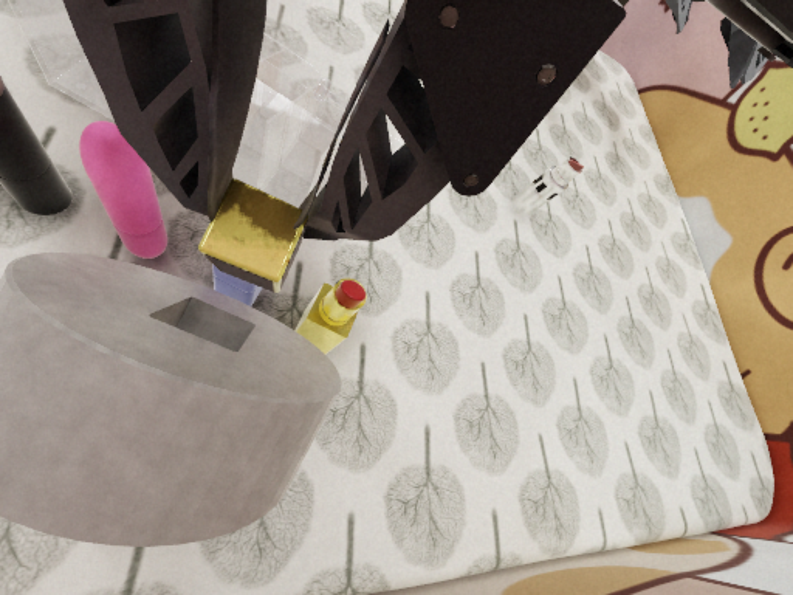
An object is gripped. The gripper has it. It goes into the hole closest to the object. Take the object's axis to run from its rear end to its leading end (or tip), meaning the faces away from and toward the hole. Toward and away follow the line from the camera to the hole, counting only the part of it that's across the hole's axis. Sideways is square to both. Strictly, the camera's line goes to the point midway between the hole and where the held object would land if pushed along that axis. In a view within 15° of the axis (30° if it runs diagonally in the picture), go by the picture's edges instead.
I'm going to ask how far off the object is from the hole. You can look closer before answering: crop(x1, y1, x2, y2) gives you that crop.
crop(70, 140, 340, 410)
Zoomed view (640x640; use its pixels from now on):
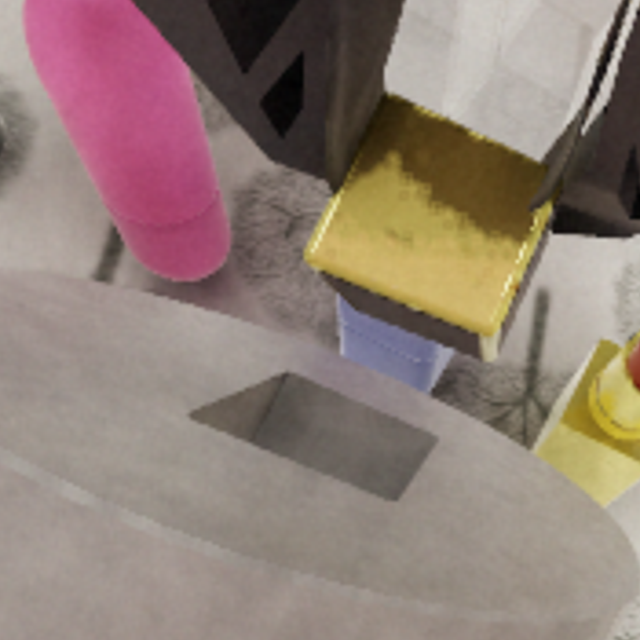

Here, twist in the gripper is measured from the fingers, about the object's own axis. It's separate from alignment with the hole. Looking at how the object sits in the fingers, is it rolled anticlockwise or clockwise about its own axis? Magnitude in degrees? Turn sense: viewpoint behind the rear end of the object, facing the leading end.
Anticlockwise, 1 degree

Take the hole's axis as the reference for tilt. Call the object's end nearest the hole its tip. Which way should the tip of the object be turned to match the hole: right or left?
Left

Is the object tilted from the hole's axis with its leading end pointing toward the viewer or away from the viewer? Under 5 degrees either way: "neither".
Toward

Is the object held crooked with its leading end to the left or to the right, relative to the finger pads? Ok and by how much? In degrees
Left, 2 degrees

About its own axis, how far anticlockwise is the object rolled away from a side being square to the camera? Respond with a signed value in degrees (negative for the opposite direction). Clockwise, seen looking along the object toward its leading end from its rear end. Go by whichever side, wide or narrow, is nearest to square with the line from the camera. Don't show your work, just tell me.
-7
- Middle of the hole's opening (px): (335, 428)
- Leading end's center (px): (412, 322)
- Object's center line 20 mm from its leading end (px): (476, 183)
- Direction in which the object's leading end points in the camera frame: [-0.34, 0.92, -0.19]
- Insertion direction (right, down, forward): [-0.46, 0.89, 0.01]
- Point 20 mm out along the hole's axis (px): (408, 288)
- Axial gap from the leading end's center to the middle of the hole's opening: 16 mm
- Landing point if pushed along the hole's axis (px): (352, 436)
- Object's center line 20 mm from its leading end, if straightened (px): (485, 182)
